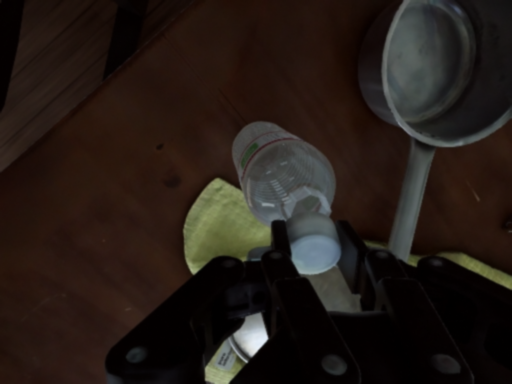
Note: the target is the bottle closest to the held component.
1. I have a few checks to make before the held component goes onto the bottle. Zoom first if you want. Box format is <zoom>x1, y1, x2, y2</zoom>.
<zoom>240, 160, 360, 280</zoom>
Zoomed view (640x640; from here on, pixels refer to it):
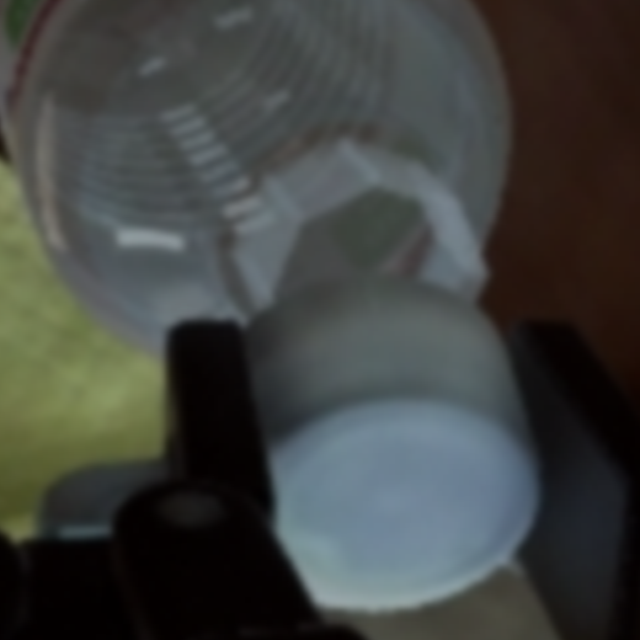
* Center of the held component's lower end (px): [359, 389]
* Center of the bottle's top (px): [375, 284]
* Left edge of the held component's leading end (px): [211, 386]
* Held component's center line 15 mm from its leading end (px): [383, 496]
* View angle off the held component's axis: 42°
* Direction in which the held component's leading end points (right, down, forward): [-0.02, -0.56, 0.83]
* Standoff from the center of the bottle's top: 0.008 m
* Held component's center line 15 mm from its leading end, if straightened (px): [406, 459]
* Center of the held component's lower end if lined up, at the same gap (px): [399, 315]
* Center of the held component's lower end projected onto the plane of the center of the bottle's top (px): [337, 355]
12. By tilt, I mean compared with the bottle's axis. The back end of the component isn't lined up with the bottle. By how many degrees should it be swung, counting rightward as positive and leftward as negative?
+7°
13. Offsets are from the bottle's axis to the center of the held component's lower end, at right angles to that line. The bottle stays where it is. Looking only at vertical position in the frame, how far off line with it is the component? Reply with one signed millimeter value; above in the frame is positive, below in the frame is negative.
-8 mm
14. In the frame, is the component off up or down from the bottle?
down
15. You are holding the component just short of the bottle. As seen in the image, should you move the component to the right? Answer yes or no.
Yes
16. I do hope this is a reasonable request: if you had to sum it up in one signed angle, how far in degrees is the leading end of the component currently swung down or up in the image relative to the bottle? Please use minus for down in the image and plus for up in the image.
+16°
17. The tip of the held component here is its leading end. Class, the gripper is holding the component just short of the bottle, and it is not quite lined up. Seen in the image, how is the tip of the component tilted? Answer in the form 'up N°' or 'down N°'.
up 16°
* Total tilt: 17°
